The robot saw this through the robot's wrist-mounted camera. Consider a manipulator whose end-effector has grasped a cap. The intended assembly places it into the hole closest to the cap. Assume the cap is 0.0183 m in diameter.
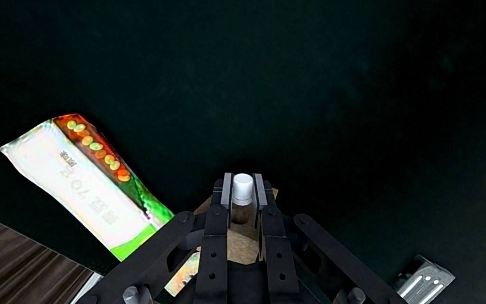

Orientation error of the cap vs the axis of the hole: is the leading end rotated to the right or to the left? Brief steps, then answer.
Leading end at [241, 198]
10 mm back along its center line: [242, 187]
If it were straight, that would be at [244, 187]
The difference has a component of 1.8 px to the left
At about 1.27 px/mm, that's 1.8 / 1.27 = 1.4 mm
Its rear end leans asin(1.4 / 10) = 8° that way, so its leading end points to the right
Final answer: Right

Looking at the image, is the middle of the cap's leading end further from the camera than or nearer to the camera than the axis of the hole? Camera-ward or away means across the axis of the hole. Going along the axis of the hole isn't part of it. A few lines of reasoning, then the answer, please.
Leading end at [241, 198], hole at [237, 216]
Gap along the axis ≈ 12.1 mm
Pushed straight in, it lands at [238, 210]
Its miss has a component of 5.5 px further from the camera
Scale that way ≈ 0.71 px/mm
Offset = 5.5 / 0.71 = 7.7 mm
Final answer: Further

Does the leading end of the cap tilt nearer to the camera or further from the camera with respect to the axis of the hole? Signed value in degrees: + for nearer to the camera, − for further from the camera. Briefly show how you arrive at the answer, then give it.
Leading end at [241, 198]
10 mm back along its center line: [242, 187]
If it were straight, that would be at [244, 187]
The difference has a component of 1.1 px nearer to the camera
At about 0.55 px/mm, that's 1.1 / 0.55 = 2.0 mm
Its rear end leans asin(2.0 / 10) = 12° that way, so its leading end points further from the camera
Final answer: -12
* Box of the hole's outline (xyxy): [224, 208, 249, 224]
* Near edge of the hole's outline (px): [235, 223]
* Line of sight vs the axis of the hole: 56 degrees
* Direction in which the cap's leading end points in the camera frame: [-0.07, 0.90, 0.44]
